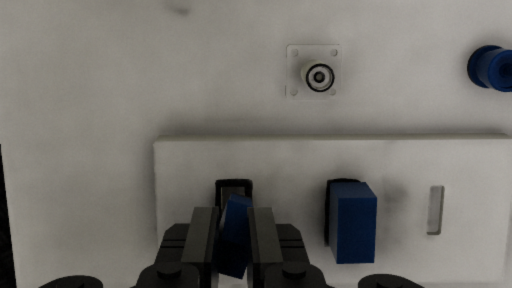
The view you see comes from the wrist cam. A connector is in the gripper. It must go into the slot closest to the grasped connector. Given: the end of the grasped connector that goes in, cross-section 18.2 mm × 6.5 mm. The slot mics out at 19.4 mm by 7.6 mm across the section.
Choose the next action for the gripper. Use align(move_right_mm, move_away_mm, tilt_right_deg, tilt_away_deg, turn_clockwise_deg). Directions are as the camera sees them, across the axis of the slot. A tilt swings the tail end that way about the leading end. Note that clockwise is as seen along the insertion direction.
align(0.2, 0.5, 0, -2, -18)

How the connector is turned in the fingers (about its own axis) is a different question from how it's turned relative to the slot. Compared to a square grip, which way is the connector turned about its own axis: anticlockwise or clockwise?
clockwise
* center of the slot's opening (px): (233, 215)
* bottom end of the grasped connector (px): (232, 220)
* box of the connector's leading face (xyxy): [213, 191, 251, 249]
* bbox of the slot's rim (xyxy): [220, 186, 245, 243]
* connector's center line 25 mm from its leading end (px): (232, 258)
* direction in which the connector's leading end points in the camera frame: [-0.04, -0.27, 0.96]
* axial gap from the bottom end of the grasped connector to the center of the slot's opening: 6 mm
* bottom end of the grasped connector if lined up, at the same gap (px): (232, 222)
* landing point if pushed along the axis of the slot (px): (232, 213)
